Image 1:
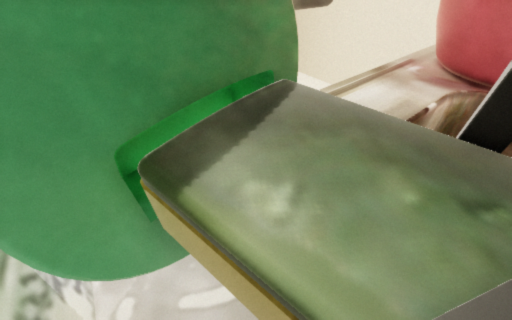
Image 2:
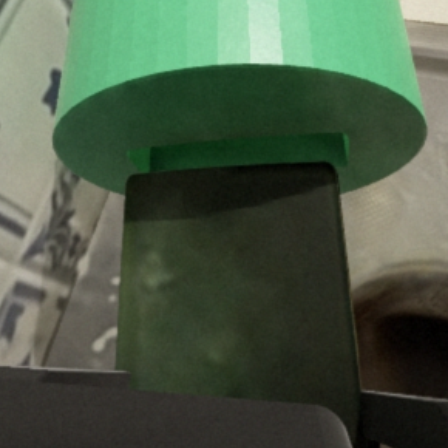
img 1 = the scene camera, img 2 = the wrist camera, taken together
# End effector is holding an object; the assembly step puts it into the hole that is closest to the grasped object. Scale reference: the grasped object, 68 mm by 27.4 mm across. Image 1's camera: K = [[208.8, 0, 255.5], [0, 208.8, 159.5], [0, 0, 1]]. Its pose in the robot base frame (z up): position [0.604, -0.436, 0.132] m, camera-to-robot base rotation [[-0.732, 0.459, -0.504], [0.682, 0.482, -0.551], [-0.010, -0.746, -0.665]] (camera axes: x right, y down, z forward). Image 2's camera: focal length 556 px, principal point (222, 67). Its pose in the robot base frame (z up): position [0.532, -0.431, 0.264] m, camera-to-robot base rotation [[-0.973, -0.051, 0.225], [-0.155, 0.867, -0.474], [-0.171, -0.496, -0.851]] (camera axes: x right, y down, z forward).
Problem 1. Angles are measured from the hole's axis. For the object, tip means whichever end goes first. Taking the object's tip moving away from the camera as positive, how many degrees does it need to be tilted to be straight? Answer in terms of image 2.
4°

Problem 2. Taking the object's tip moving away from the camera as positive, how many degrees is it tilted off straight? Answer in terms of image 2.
-4°

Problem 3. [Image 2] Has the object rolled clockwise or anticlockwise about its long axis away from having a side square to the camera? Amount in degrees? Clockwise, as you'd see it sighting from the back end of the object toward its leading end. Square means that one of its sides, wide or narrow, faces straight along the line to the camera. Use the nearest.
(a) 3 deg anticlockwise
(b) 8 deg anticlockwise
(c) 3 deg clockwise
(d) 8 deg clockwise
b

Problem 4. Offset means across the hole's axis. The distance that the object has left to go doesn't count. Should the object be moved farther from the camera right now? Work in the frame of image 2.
Yes

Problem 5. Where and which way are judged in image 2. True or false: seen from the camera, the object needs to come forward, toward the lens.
False
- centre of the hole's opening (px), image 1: (221, 132)
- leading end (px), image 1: (229, 135)
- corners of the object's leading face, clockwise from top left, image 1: (126, 155), (282, 72), (275, 126), (158, 218)
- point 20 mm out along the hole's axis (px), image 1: (263, 151)
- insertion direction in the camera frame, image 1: [-0.80, -0.39, 0.46]
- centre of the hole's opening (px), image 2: (238, 157)
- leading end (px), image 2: (232, 173)
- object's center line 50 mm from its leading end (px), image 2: (237, 341)
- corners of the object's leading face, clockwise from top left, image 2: (123, 169), (333, 155), (332, 177), (147, 189)
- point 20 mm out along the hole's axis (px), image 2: (240, 216)
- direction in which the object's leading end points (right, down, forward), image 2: [-0.02, -0.90, 0.44]
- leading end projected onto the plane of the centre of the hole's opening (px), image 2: (231, 155)
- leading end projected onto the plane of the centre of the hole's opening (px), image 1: (216, 129)
